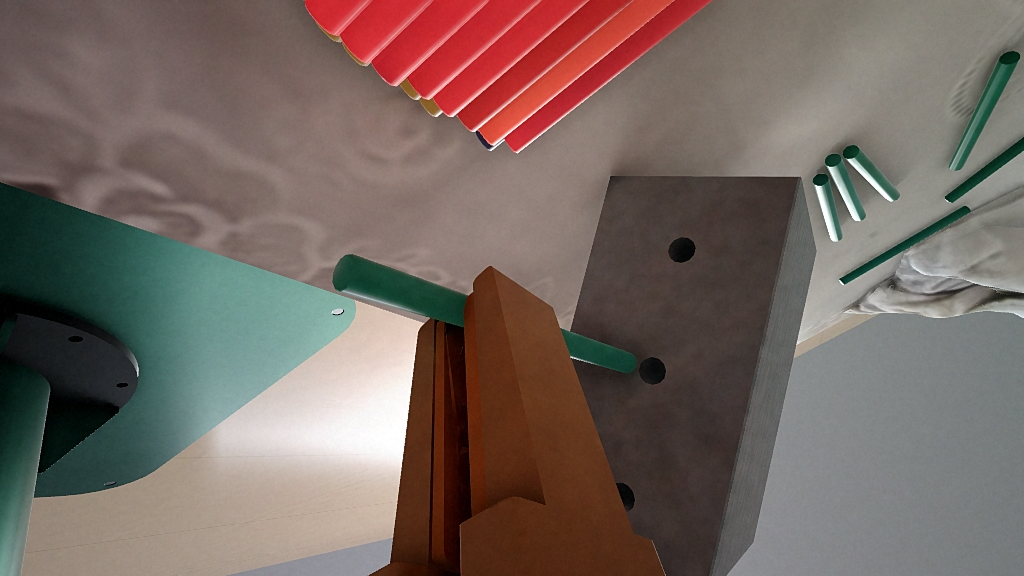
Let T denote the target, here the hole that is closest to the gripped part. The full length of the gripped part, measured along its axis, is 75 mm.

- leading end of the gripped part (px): [627, 363]
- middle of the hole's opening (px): [652, 370]
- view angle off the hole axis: 19°
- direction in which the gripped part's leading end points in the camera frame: [0.65, 0.27, 0.71]
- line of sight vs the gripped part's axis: 28°
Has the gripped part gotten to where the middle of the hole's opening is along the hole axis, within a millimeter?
yes
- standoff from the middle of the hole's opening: 0.6 mm
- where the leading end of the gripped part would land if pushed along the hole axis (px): [628, 363]
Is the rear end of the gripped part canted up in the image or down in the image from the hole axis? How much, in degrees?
up, 2°
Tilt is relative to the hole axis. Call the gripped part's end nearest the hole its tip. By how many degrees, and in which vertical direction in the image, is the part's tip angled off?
2° down
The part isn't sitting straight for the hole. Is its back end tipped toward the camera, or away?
Away
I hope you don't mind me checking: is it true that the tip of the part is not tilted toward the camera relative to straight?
No
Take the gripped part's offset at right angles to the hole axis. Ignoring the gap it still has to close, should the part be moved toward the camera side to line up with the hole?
Yes
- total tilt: 6°
